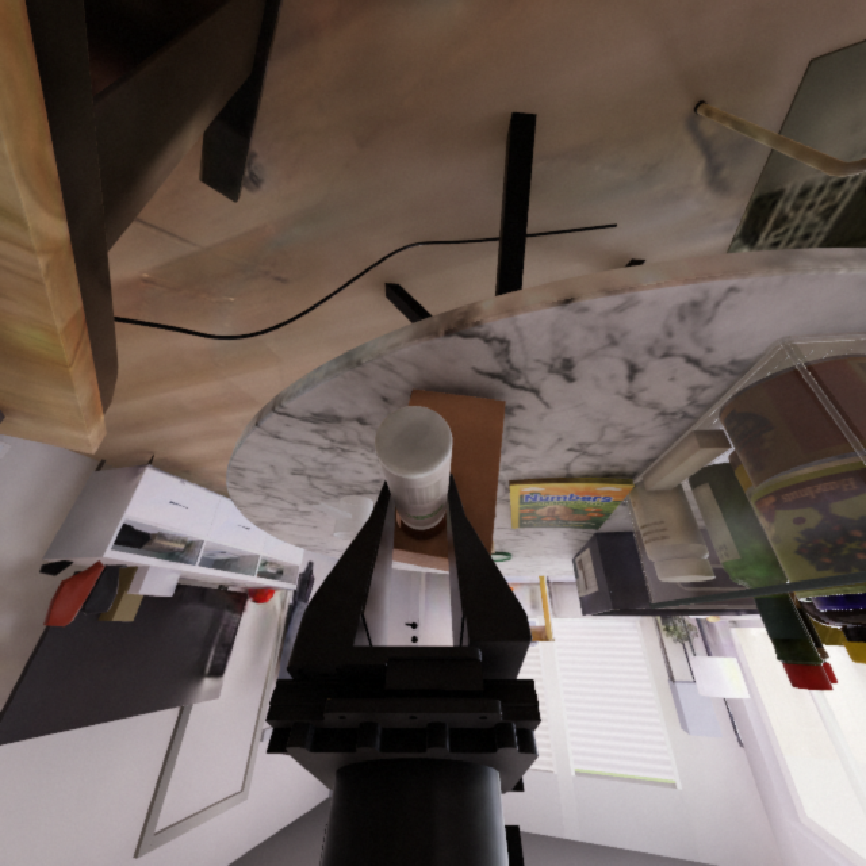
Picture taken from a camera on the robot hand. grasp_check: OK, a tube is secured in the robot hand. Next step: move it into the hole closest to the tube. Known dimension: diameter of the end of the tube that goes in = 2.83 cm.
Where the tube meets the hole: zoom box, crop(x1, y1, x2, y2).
crop(320, 380, 510, 570)
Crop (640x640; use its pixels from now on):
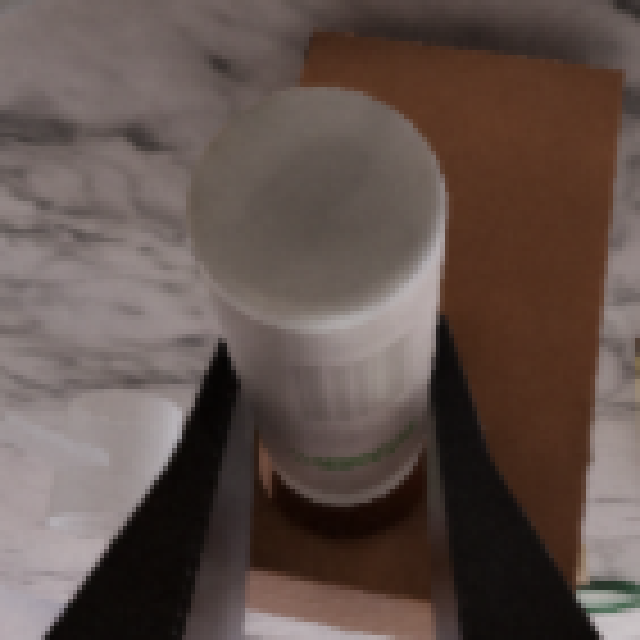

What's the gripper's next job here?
Move the tube 2.8 mm to the near side. Then push it straight in.
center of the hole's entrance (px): (347, 449)
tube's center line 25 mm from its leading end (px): (337, 371)
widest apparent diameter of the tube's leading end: 165 px
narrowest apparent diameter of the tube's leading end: 160 px
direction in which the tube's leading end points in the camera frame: [0.01, 0.49, 0.87]

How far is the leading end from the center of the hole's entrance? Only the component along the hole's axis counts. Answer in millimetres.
Can't tell exactly at this size: probably 3 to 24 mm. A closer look would help.
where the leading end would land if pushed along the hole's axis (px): (346, 433)
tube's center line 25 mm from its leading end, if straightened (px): (334, 367)
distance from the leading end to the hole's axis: 2.8 mm
